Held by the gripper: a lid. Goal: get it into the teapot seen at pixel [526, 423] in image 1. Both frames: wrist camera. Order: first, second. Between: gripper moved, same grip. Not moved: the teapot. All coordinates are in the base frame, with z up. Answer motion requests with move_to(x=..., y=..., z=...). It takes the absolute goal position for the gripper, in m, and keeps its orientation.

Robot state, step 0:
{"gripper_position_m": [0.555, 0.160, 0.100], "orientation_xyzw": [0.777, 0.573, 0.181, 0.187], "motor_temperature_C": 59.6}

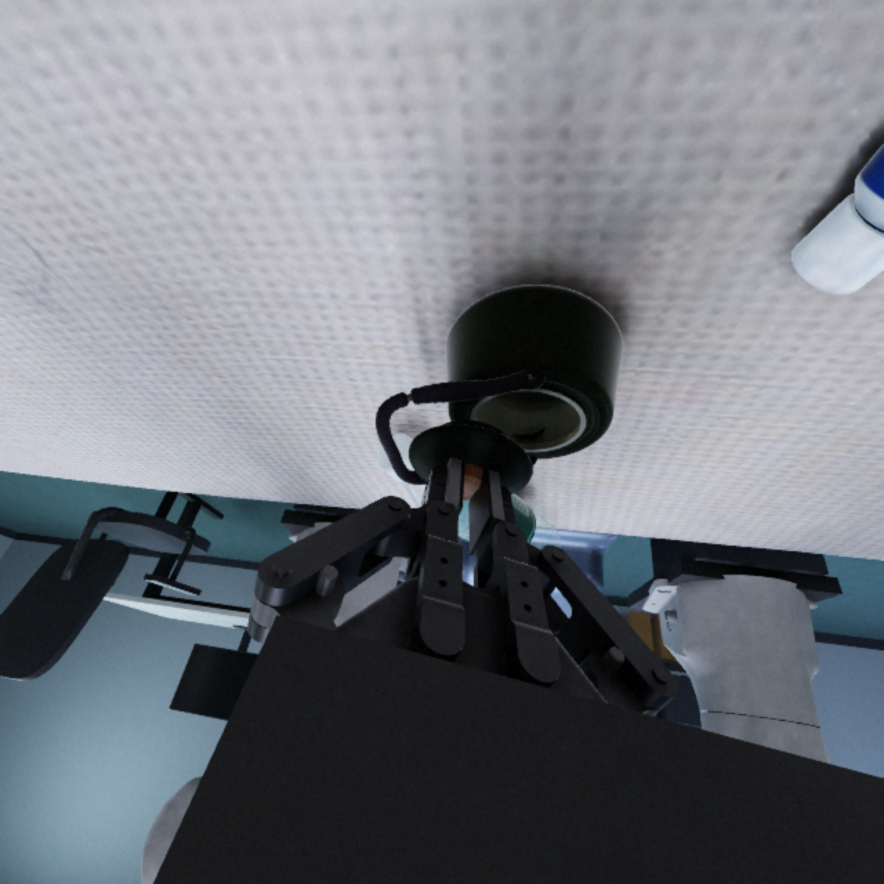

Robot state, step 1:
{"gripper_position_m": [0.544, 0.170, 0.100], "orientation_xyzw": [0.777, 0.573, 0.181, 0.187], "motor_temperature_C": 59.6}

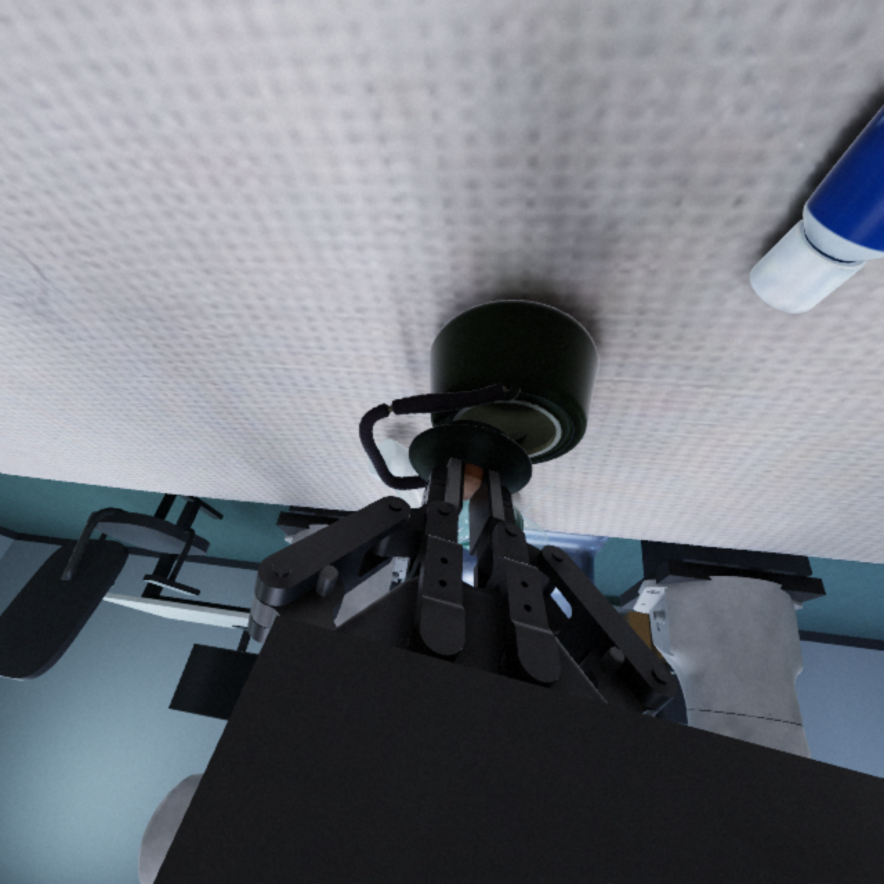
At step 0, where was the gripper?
[0.555, 0.160, 0.100]
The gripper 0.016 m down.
move_to(x=0.544, y=0.170, z=0.084)
